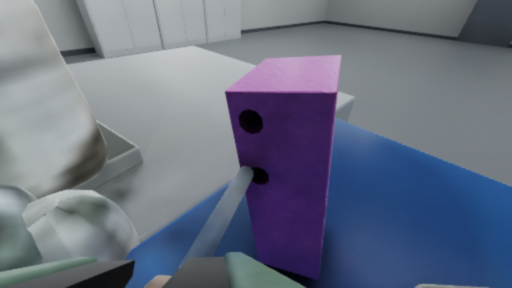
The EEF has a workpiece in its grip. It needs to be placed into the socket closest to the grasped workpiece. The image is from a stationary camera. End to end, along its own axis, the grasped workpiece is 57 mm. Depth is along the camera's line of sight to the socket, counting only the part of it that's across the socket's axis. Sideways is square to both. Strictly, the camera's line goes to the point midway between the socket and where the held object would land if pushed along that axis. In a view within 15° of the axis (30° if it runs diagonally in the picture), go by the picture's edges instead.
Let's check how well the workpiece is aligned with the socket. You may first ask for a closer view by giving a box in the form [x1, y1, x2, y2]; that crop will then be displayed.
[200, 130, 310, 240]
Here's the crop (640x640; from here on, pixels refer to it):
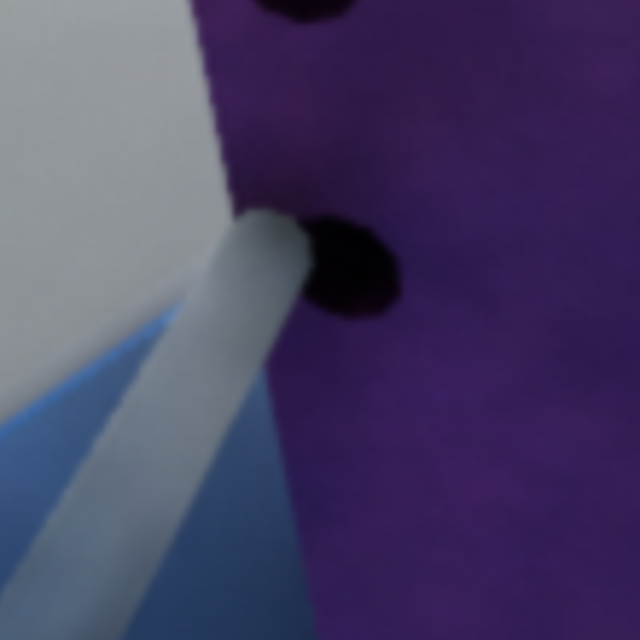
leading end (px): (275, 237)
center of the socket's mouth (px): (340, 268)
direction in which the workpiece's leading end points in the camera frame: [0.33, -0.57, 0.76]
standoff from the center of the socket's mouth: 1.2 mm
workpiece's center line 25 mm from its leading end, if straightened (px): (87, 563)
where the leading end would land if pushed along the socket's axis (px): (282, 225)
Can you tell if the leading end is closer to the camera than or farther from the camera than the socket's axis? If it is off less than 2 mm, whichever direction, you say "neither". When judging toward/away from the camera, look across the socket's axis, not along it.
neither
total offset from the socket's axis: 4.8 mm
